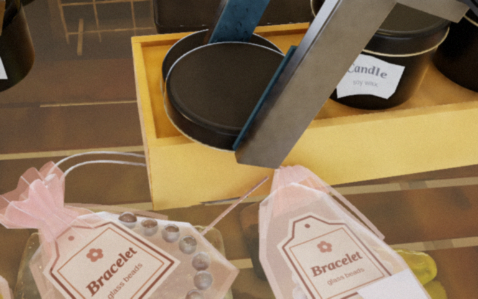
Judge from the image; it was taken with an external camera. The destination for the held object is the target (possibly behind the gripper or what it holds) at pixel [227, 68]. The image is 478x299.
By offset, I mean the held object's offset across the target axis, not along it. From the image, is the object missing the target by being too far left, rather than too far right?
No
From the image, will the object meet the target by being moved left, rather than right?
Yes
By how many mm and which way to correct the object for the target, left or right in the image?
6.0 mm left
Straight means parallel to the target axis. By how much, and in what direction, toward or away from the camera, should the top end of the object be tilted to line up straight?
4° toward the camera
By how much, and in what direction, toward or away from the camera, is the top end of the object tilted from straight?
4° away from the camera
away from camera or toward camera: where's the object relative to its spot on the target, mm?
toward camera, 26.1 mm
